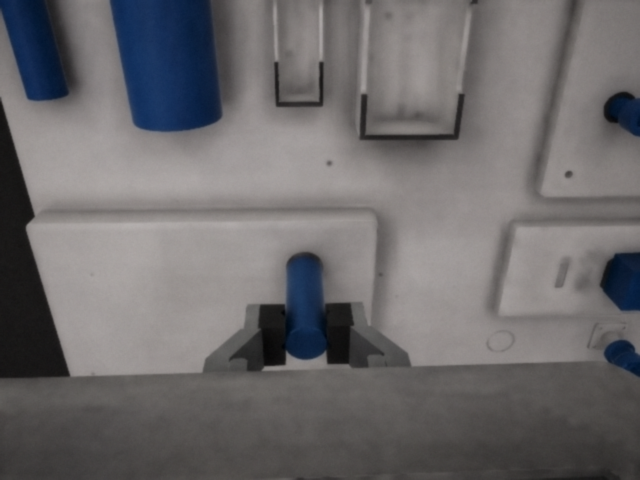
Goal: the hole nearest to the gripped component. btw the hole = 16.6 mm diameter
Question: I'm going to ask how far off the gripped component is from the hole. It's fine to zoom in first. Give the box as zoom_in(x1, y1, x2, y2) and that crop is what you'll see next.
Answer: zoom_in(180, 220, 330, 370)
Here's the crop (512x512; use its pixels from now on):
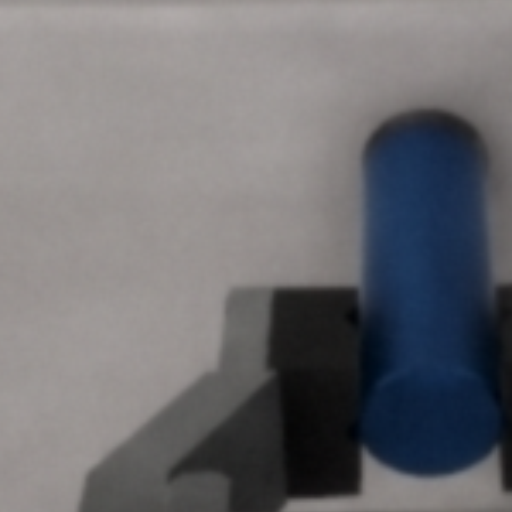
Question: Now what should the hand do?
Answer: It's lined up and straight, so guide it straight in.
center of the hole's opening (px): (425, 164)
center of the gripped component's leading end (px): (424, 171)
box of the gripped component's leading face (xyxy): [363, 120, 484, 221]
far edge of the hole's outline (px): (426, 217)
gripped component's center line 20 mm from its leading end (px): (427, 262)
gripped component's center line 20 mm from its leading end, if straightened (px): (425, 260)
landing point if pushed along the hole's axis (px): (423, 163)
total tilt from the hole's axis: 1°
